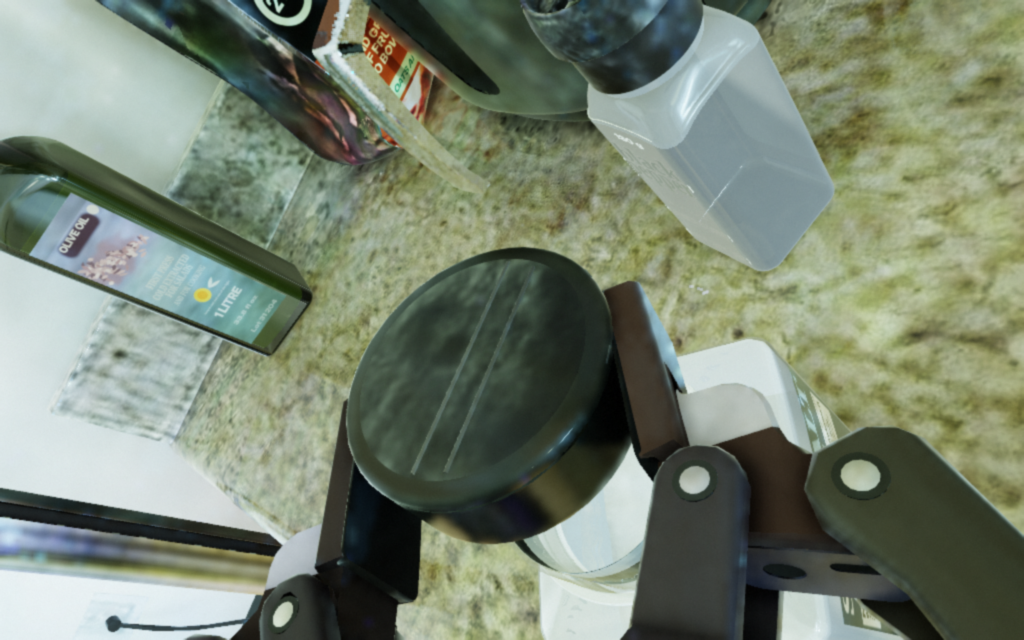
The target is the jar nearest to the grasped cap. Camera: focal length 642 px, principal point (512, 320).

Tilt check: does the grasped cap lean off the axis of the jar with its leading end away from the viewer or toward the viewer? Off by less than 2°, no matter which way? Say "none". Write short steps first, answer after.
Leading end at (513, 409)
10 mm back along its center line: (490, 384)
If it were straight, that would be at (481, 394)
The difference has a component of 2.5 px toward the viewer
At about 3.69 px/mm, that's 2.5 / 3.69 = 0.7 mm
Its back end leans asin(0.7 / 10) = 4° that way, so its leading end points away from the viewer
Answer: away

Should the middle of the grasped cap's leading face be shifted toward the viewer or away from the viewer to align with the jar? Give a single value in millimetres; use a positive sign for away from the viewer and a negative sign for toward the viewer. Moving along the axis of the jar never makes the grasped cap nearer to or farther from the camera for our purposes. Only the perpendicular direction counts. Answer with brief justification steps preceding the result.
Leading end at (513, 409), jar at (576, 460)
Gap along the axis ≈ 20.2 mm
Pushed straight on, it lands at (568, 435)
Its miss has a component of 18.0 px away from the viewer
Scale that way ≈ 3.71 px/mm
Offset = 18.0 / 3.71 = 4.9 mm
Answer: -4.9

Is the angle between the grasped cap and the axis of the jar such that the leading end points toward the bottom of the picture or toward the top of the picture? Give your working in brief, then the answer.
Leading end at (513, 409)
10 mm back along its center line: (490, 384)
If it were straight, that would be at (481, 394)
The difference has a component of 12.3 px toward the top of the picture
At about 5.24 px/mm, that's 12.3 / 5.24 = 2.3 mm
Its back end leans asin(2.3 / 10) = 13° that way, so its leading end points toward the bottom of the picture
Answer: down

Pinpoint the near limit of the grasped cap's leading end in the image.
(625, 460)

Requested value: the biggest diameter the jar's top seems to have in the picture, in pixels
228 px

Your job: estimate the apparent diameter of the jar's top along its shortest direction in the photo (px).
187 px

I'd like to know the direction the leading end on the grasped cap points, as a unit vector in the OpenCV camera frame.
[0.45, 0.57, 0.69]
